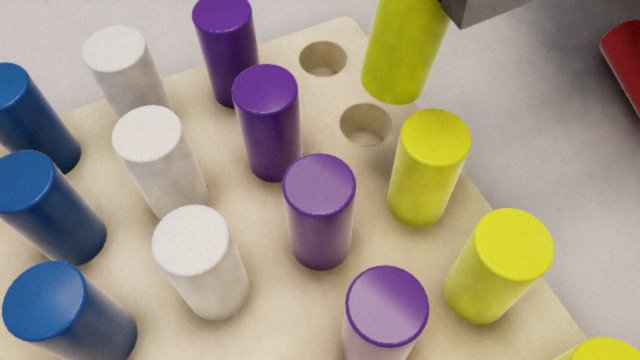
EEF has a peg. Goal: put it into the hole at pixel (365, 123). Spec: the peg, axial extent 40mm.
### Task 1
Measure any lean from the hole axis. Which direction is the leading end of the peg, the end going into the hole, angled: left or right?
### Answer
left
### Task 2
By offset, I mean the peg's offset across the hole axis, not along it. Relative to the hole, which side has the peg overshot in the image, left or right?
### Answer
Right
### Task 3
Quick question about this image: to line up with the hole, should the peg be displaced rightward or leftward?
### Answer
It should be displaced leftward.
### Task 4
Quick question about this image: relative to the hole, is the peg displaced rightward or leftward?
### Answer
It's displaced rightward.
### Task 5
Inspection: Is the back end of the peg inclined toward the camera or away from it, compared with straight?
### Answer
The back end is inclined 5° away from the camera.
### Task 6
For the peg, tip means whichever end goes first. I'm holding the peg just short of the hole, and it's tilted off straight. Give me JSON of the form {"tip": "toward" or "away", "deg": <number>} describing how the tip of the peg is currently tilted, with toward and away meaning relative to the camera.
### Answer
{"tip": "toward", "deg": 5}
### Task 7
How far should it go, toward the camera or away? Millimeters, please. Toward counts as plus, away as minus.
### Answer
-8.0 mm
